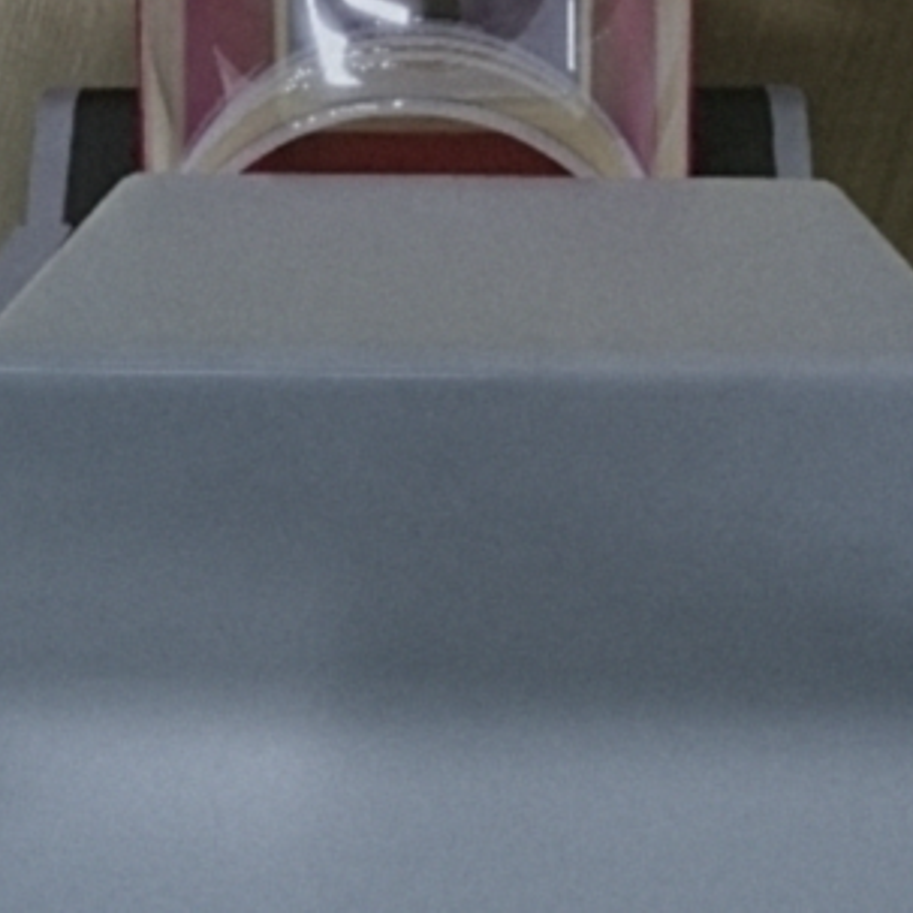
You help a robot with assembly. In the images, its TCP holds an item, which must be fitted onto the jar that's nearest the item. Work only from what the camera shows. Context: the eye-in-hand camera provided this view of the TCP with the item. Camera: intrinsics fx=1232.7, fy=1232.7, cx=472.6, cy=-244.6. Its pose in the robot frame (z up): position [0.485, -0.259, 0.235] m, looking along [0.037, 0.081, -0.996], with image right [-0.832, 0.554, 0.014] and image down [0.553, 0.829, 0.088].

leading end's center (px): (476, 545)
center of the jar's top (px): (405, 372)
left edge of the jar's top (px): (119, 369)
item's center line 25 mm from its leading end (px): (476, 832)
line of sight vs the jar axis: 32°
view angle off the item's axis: 32°
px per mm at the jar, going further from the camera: 12.4
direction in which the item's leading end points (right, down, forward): [0.00, 0.01, 1.00]
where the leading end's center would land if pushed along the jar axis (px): (475, 513)
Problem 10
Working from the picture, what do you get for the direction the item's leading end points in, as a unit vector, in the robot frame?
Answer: [0.04, 0.09, -0.99]
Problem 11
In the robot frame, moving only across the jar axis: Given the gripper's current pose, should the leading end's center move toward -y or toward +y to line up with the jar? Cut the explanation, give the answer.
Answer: -y
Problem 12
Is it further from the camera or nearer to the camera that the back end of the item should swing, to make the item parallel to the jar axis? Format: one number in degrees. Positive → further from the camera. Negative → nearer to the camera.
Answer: 6
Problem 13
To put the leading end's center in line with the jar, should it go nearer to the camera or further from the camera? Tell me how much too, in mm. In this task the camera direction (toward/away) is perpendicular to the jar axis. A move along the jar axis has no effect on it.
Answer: nearer, 11.4 mm
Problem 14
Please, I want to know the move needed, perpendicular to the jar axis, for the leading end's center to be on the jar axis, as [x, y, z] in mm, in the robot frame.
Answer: [-1.9, -12.6, 0.0]
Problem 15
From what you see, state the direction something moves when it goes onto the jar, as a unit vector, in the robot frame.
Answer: [0.00, 0.00, -1.00]
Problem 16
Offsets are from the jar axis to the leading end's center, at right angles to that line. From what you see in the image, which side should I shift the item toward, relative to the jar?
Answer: The left
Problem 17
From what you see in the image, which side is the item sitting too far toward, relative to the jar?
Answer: The right
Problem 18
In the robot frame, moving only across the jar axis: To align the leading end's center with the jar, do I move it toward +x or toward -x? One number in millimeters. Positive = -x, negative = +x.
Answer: 1.9
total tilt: 6°
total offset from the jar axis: 12.7 mm
